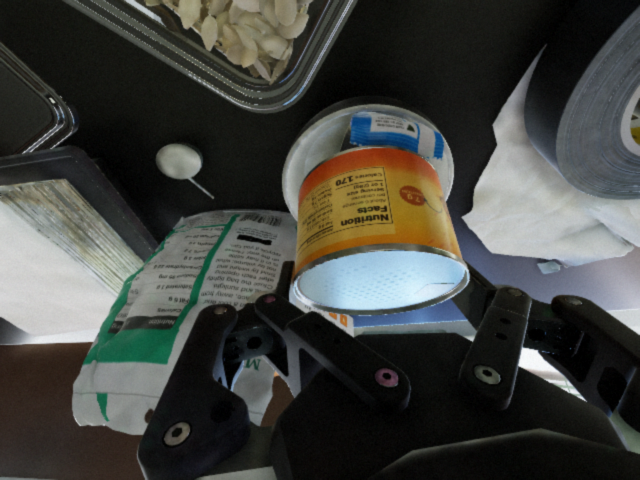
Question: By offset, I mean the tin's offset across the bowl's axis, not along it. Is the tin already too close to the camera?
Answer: Yes
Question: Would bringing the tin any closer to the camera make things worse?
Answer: Yes
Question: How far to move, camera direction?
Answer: 10.7 mm away from the camera.
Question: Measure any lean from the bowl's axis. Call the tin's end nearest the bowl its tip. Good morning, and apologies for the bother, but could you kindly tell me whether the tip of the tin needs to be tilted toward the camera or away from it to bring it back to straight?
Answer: Away
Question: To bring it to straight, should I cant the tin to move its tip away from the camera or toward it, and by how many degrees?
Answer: Tip away from the camera, 14°
